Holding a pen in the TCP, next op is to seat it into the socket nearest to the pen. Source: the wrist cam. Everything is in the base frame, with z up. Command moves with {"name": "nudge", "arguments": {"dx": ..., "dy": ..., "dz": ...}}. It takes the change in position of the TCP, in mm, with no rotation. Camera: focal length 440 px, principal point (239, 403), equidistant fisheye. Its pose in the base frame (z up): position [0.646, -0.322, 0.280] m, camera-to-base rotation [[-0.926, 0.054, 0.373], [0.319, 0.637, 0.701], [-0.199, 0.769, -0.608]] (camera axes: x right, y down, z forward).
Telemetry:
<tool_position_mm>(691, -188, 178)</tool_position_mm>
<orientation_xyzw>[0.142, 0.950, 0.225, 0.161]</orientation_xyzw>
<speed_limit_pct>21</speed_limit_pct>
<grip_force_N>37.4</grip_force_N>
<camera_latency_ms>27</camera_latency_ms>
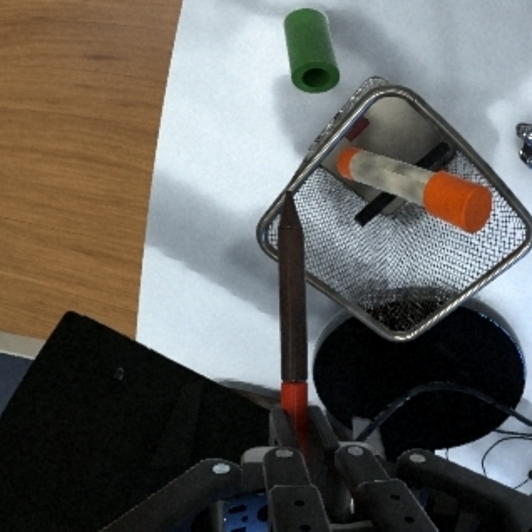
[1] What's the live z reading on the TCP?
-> 178
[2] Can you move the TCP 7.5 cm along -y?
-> {"name": "nudge", "arguments": {"dx": 0, "dy": -75, "dz": 0}}
